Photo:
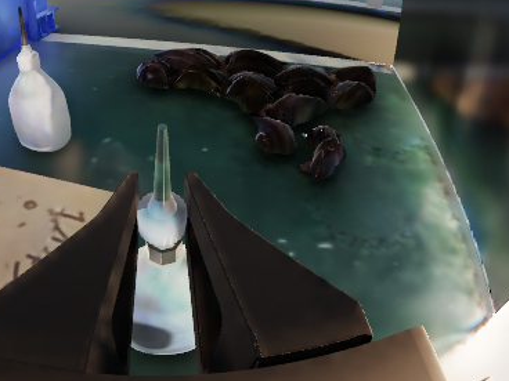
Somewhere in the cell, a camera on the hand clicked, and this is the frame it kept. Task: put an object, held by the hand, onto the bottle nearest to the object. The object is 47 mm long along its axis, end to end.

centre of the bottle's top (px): (163, 238)
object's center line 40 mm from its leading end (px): (162, 145)
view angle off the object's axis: 30°
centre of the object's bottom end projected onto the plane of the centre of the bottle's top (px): (162, 231)
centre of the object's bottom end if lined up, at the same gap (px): (163, 232)
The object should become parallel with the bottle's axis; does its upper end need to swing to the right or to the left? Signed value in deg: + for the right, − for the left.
-1
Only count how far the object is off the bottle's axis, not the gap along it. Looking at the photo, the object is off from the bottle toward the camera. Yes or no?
No
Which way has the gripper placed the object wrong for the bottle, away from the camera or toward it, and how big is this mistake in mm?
Away from the camera, 3.2 mm.
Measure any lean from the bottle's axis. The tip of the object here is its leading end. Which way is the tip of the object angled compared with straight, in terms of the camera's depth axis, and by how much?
Away from the camera, 9°
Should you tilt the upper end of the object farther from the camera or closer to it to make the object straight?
farther
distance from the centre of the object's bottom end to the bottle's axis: 3.2 mm
